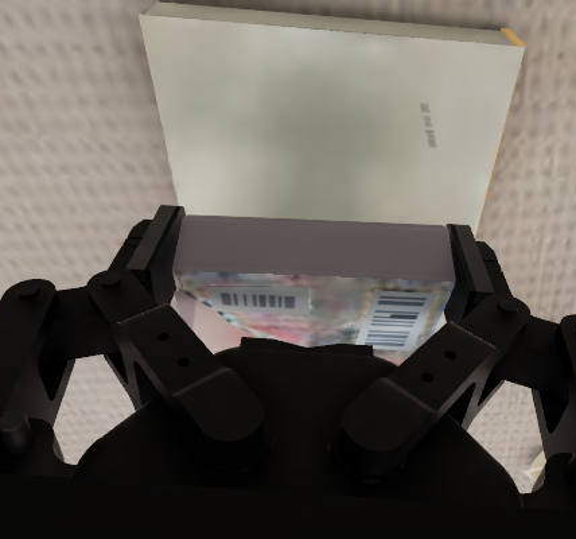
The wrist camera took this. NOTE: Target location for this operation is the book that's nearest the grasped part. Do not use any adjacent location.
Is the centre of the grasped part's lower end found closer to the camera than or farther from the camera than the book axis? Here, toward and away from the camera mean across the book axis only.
Closer
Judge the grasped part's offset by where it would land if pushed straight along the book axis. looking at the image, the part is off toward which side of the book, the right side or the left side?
the left side
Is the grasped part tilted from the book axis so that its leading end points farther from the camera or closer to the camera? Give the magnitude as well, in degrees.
Closer, 17 deg
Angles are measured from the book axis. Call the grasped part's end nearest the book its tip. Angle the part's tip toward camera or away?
away
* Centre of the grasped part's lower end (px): (302, 312)
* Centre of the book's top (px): (325, 251)
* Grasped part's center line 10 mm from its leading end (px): (301, 334)
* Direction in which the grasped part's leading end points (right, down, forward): [0.03, -0.83, 0.56]
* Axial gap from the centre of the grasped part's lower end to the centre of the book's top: 49 mm
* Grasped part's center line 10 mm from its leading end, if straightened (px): (301, 330)
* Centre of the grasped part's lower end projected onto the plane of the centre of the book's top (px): (303, 241)
